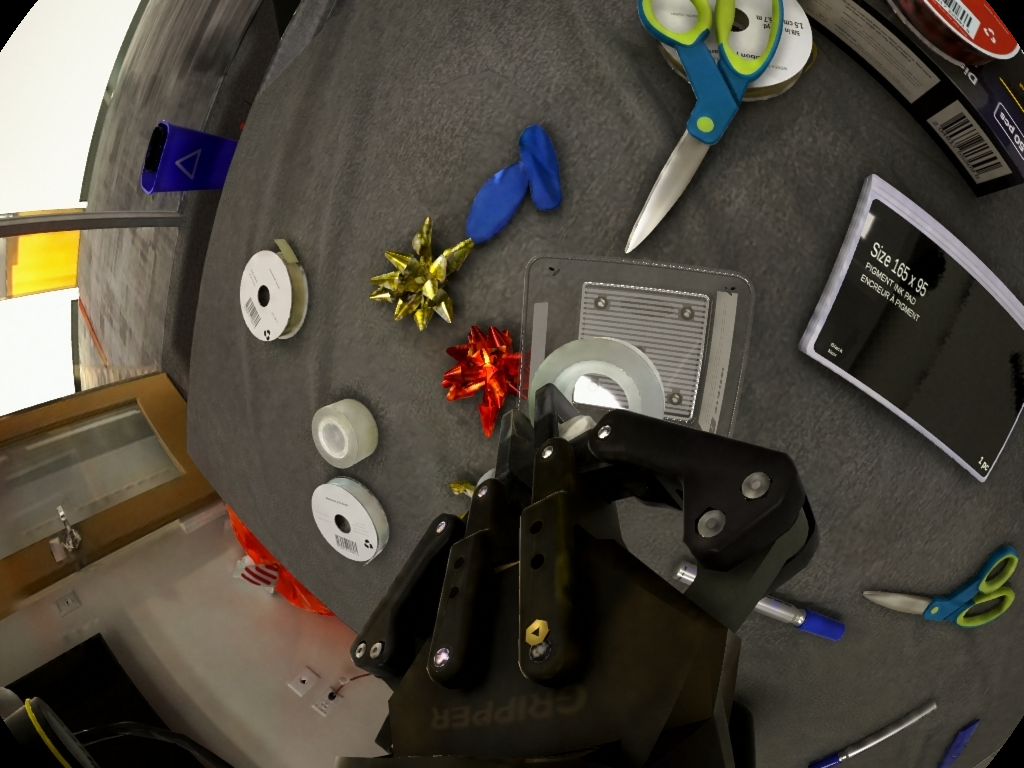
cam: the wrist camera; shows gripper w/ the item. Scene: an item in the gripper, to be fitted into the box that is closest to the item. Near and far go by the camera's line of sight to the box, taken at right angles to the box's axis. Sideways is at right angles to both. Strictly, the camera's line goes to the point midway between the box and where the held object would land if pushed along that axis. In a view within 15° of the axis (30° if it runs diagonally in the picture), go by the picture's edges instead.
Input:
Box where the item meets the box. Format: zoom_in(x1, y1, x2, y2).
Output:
zoom_in(460, 180, 870, 590)
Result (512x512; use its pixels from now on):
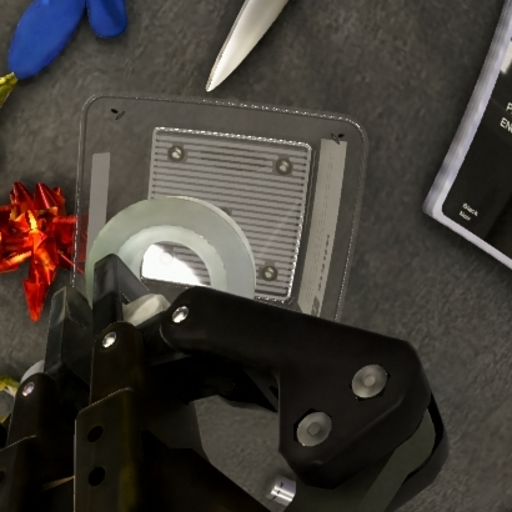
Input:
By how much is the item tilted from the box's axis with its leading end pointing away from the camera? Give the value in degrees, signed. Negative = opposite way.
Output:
+5
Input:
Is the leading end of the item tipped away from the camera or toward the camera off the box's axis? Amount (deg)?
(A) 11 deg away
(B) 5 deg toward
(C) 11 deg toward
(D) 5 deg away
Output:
D
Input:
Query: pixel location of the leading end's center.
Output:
(177, 274)
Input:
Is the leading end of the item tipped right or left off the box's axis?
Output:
right
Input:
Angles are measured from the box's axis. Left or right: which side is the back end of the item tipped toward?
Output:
Left
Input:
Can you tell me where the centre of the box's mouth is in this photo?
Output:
(209, 246)
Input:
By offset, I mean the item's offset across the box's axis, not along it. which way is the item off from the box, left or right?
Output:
left
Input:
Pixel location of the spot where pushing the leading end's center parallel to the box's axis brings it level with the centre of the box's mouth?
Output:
(180, 269)
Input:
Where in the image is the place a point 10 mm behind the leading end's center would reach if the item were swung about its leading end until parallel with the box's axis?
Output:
(172, 283)
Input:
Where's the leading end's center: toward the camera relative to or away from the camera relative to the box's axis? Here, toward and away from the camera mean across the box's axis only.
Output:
away
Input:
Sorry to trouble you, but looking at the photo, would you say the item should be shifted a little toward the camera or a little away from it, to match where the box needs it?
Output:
toward
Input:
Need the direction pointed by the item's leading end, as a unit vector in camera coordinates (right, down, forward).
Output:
[0.37, -0.13, 0.92]
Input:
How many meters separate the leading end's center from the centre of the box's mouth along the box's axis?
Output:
Can't tell exactly when looking along the axis: probably 0.0000 to 0.0130 m. A side view would settle it.
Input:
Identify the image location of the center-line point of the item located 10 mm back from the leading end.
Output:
(172, 279)
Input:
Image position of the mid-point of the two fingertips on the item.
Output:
(102, 294)
